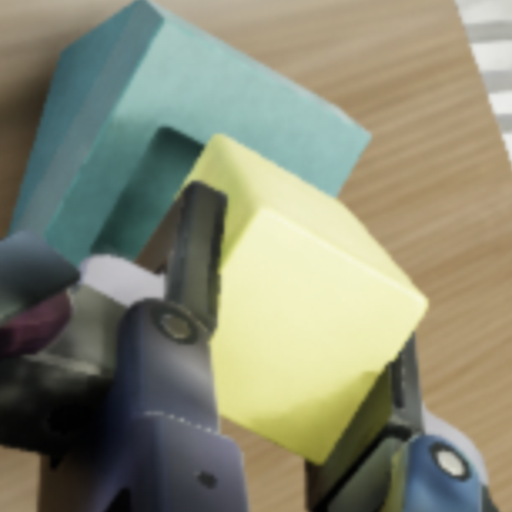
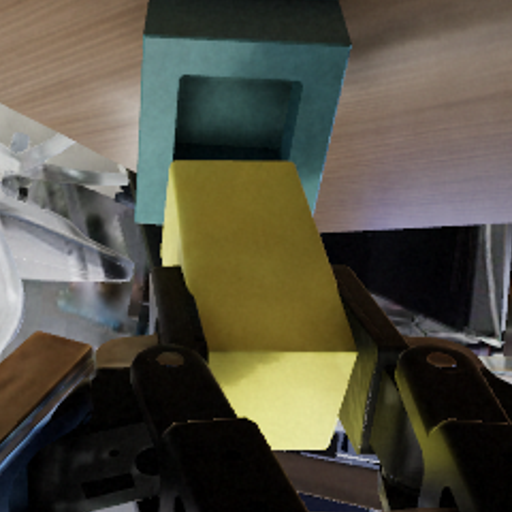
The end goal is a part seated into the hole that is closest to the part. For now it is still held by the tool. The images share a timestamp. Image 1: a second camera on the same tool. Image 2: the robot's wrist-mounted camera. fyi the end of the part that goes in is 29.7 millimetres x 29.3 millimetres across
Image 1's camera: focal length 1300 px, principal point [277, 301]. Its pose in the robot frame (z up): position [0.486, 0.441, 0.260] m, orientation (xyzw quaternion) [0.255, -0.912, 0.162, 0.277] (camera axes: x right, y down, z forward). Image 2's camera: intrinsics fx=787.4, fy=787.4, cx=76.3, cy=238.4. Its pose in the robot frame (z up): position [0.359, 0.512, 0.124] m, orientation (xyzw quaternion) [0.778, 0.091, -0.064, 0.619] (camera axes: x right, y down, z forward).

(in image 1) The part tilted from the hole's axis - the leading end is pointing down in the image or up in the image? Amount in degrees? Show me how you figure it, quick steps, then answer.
Leading end at [242, 237]
50 mm back along its center line: [282, 321]
If it were straight, that would be at [315, 344]
The difference has a component of 25.2 px up in the image
At about 6.12 px/mm, that's 25.2 / 6.12 = 4.1 mm
Its back end leans asin(4.1 / 50) = 5° that way, so its leading end points down in the image
So: 5 deg down
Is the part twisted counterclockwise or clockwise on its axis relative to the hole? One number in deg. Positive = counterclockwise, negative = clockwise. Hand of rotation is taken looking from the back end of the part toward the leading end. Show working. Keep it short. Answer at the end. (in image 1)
Across its leading end, its midline runs from [201, 304] to [283, 169]
Matched to the hole, that would run from [202, 305] to [282, 168]
So it's rolled about 1° clockwise
So: -1
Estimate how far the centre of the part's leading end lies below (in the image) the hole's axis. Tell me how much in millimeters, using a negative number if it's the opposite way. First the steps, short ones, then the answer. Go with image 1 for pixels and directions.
Leading end at [242, 237], hole at [189, 223]
Gap along the axis ≈ 25.2 mm
Pushed straight in, it lands at [214, 197]
Its miss has a component of 23.6 px up in the image
Scale that way ≈ 4.7 px/mm
Offset = 23.6 / 4.7 = 5.0 mm
So: -5.0
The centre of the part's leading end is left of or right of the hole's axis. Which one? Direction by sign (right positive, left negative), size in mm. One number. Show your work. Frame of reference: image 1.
Leading end at [242, 237], hole at [189, 223]
Gap along the axis ≈ 25.2 mm
Pushed straight in, it lands at [214, 197]
Its miss has a component of 25.9 px right
Scale that way ≈ 4.86 px/mm
Offset = 25.9 / 4.86 = 5.3 mm
So: 5.3
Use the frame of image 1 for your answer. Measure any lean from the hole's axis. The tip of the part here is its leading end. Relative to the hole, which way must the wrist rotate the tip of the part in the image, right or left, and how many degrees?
Left, 6 degrees
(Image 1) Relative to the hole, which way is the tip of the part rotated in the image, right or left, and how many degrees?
Right, 6 degrees
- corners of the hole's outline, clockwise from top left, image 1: [161, 122], [290, 190], [215, 317], [85, 256]
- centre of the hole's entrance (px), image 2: [234, 131]
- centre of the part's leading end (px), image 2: [224, 209]
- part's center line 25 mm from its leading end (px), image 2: [240, 280]
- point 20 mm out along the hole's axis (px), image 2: [235, 174]
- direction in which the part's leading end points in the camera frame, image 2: [0.00, -0.65, 0.76]
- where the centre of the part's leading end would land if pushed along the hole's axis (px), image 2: [223, 153]
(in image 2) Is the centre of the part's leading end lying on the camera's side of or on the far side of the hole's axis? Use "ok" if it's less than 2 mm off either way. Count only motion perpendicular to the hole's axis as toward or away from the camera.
far side
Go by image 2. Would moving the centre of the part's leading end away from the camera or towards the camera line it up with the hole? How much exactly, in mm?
6.8 mm towards
